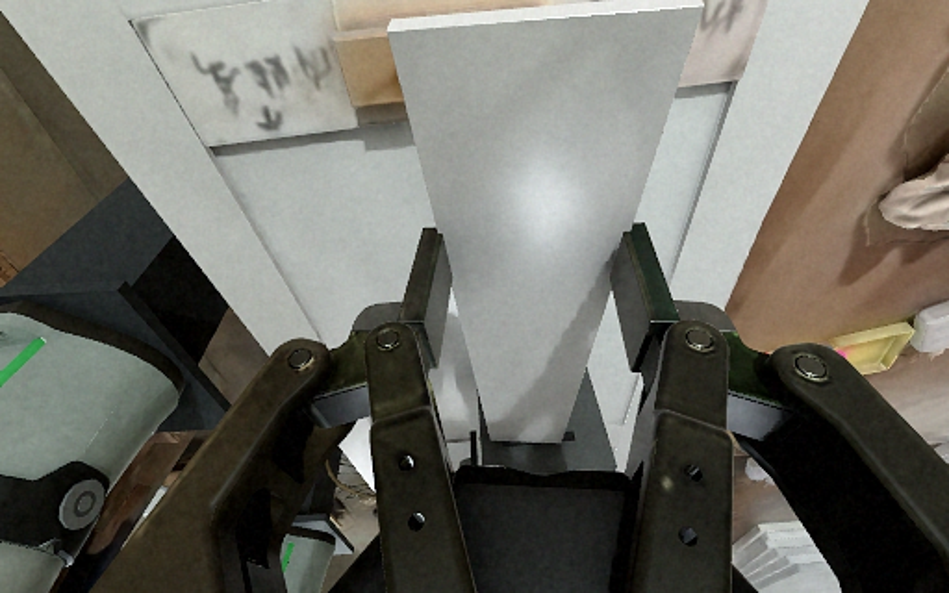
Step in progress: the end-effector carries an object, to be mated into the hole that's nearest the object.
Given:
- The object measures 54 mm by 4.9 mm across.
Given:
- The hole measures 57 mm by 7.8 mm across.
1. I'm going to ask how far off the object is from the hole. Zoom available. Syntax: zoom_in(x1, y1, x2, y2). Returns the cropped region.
zoom_in(380, 160, 710, 490)
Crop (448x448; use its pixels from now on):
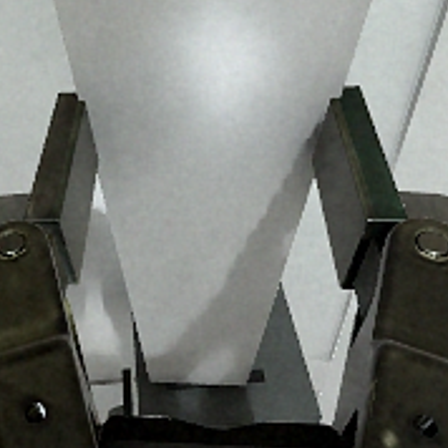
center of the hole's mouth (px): [214, 379]
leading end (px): [197, 379]
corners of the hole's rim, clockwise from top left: [165, 378], [262, 368], [265, 381], [166, 391]
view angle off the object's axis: 14°
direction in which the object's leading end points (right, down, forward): [0.10, 0.55, 0.83]

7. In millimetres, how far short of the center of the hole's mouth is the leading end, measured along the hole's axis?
Can't tell exactly at this size: roughly 0 to 20 mm. A closer look would settle it.
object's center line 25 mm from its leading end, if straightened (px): [197, 358]
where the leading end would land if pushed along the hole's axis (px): [198, 384]

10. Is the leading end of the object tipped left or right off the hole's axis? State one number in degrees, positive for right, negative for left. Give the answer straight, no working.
-1

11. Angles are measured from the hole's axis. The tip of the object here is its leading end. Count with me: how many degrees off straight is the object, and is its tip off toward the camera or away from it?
11 degrees, away from the camera.

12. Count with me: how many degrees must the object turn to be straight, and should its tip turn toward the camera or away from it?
11 degrees, toward the camera.

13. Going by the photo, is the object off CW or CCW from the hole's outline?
It's off 8° CW.

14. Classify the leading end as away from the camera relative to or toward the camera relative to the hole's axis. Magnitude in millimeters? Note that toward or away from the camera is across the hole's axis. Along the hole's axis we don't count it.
3 mm toward

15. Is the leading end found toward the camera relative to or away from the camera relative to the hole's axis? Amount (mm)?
3 mm toward

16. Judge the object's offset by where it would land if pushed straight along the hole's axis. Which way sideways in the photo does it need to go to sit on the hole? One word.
right
